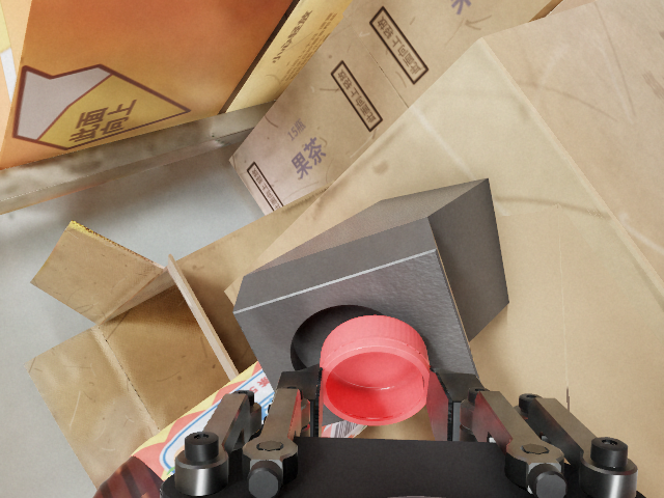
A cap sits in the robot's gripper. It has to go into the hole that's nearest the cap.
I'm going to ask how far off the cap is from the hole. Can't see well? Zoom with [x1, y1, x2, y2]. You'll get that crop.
[230, 160, 510, 440]
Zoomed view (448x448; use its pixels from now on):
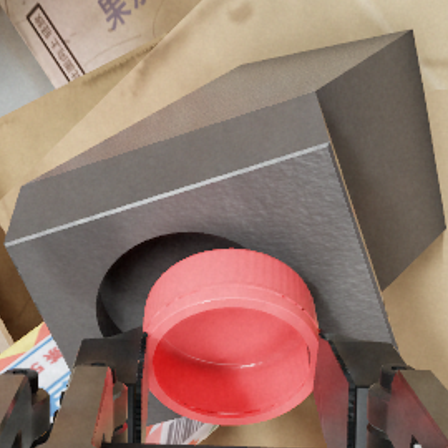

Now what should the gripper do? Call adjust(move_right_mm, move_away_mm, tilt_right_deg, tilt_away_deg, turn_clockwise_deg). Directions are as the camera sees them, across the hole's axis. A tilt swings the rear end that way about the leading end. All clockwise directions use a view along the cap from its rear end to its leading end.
adjust(-9.5, 3.2, 1, -7, 0)

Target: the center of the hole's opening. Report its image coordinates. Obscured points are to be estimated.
(188, 311)

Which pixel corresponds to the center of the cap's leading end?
(229, 308)

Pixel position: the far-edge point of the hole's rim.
(192, 383)

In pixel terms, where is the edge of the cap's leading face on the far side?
(230, 366)

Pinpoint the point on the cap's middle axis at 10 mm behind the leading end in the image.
(230, 339)

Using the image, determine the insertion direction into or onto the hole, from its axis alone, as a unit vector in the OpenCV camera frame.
[0.02, -0.45, 0.89]

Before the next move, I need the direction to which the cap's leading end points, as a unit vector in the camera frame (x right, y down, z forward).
[0.02, -0.56, 0.83]

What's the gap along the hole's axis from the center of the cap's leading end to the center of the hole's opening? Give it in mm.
3.7 mm

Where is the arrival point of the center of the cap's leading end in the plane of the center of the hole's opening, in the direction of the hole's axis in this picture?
(228, 298)
